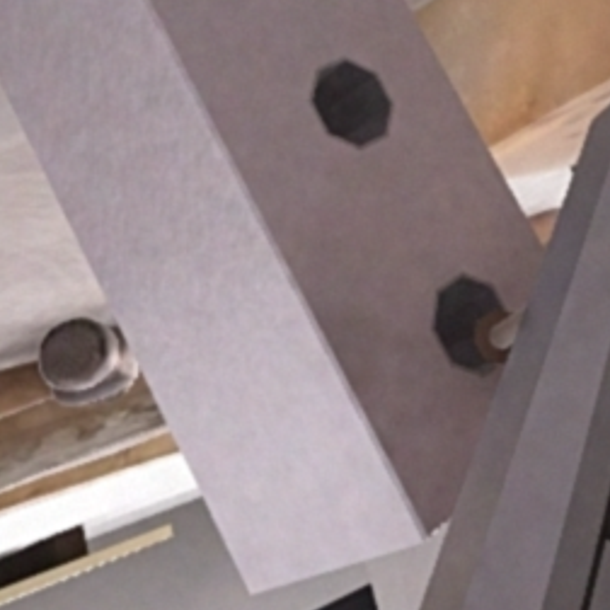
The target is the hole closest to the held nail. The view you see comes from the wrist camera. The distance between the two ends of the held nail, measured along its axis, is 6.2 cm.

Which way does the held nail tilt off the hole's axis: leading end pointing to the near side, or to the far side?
Far side
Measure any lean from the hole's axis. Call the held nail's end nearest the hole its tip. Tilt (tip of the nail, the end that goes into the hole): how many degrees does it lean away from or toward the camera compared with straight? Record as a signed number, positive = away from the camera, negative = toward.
22°
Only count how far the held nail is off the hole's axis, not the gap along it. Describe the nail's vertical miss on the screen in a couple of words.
Too far down
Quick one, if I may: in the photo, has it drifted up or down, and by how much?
Down, 3 mm
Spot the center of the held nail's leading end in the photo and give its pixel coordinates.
(497,338)
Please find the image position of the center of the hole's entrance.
(472,323)
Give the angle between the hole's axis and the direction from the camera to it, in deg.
39
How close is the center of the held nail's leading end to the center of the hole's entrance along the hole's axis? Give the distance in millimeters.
3 mm
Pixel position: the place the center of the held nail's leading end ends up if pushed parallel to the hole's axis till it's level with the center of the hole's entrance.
(481,345)
